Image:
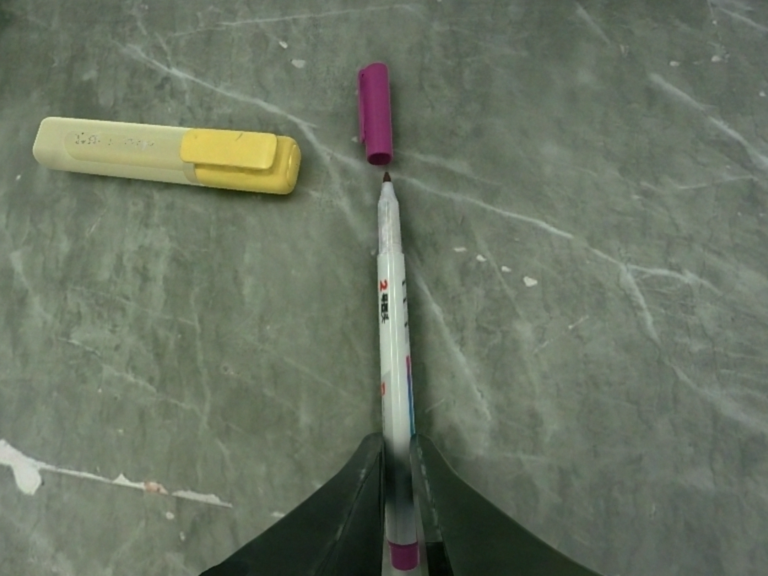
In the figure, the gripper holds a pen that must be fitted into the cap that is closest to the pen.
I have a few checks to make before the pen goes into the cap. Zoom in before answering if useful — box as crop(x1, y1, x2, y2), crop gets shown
crop(320, 110, 480, 270)
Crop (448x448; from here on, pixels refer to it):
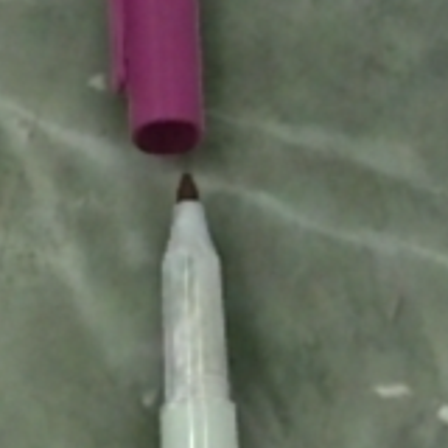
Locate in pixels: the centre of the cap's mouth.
x=167, y=138
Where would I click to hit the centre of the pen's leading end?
x=186, y=173
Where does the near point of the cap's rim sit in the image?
x=166, y=120
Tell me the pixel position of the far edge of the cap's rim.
x=168, y=154
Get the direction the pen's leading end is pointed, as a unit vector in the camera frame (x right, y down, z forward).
[-0.04, -0.98, 0.22]
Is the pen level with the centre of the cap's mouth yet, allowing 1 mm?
no
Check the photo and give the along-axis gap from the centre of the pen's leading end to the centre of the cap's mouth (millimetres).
8
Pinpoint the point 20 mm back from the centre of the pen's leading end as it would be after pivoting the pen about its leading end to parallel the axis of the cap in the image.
x=194, y=307
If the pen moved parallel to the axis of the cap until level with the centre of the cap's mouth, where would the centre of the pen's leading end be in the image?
x=183, y=120
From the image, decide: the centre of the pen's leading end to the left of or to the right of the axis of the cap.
right
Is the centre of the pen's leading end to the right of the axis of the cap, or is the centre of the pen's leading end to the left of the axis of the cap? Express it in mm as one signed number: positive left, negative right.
-2
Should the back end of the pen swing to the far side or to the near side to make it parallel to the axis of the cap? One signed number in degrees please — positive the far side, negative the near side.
4
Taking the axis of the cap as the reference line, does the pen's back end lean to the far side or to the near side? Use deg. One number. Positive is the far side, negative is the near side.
-4
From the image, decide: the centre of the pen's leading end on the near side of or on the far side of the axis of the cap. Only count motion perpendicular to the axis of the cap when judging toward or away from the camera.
near side
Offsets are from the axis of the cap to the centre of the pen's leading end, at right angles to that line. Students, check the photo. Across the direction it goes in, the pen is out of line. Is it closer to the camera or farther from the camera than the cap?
Closer
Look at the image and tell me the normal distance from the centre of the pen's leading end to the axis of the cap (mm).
5
